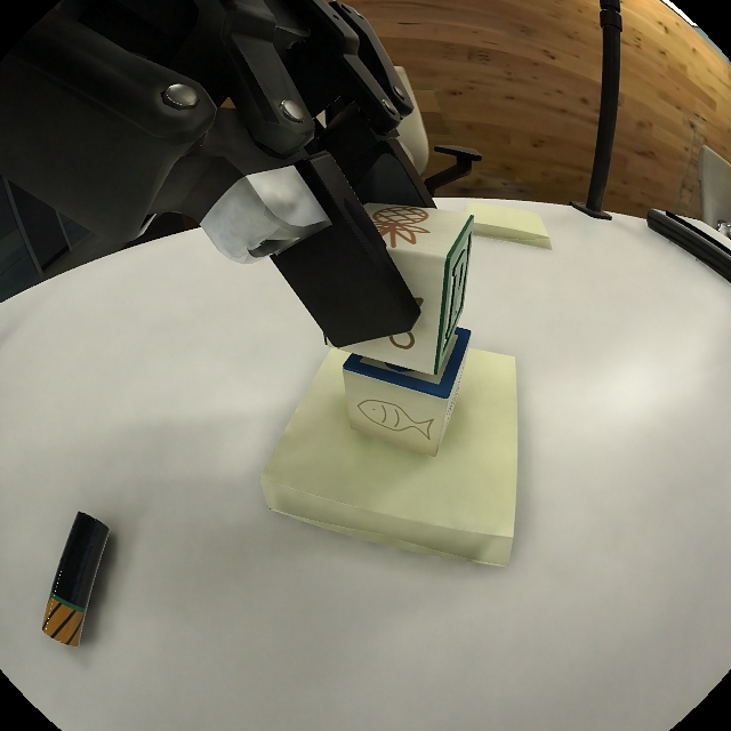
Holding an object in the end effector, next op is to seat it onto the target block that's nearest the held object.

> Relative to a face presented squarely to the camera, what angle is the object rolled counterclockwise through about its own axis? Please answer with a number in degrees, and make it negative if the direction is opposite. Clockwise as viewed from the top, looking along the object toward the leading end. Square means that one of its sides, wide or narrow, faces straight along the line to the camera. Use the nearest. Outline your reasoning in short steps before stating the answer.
Across its leading end, its midline runs from x=350, y=315 to x=451, y=339
Square to the camera, that would run from x=345, y=326 to x=452, y=327
So it's rolled about 20° clockwise
Answer: -20
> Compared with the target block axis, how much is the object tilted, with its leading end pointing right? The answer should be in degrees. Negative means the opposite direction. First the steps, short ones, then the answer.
Leading end at x=399, y=326
20 mm back along its center line: x=399, y=259
If it were straight, that would be at x=399, y=259
The difference has a component of 0.4 px left
At about 4.23 px/mm, that's 0.4 / 4.23 = 0.1 mm
Its top leans asin(0.1 / 20) = 0° that way
Answer: 0
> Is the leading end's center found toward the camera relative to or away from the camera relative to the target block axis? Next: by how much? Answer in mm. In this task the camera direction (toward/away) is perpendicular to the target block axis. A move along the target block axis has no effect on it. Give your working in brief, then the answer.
Leading end at x=399, y=326, target block at x=411, y=346
Gap along the axis ≈ 6.4 mm
Pushed straight on, it lands at x=398, y=344
Its miss has a component of 1.3 px away from the camera
Scale that way ≈ 2.26 px/mm
Offset = 1.3 / 2.26 = 0.6 mm
Answer: Away, 0.6 mm
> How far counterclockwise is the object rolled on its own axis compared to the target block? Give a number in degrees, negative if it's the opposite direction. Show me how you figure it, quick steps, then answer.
Across its leading end, its midline runs from x=350, y=315 to x=451, y=339
Matched to the target block, that would run from x=350, y=315 to x=451, y=339
So it's rolled about 0°
Answer: 0
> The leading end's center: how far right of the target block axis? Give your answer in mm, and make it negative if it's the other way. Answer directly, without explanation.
-3.7
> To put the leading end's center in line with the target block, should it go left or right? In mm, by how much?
Right, 3.7 mm
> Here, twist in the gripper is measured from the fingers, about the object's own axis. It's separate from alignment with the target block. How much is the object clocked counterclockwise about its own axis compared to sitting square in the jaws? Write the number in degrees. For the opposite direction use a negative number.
0
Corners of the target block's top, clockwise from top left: x=383, y=309, x=472, y=329, x=449, y=398, x=340, y=366
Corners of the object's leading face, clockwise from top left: x=371, y=290, x=463, y=310, x=436, y=377, x=324, y=346
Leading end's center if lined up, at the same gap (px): x=412, y=328
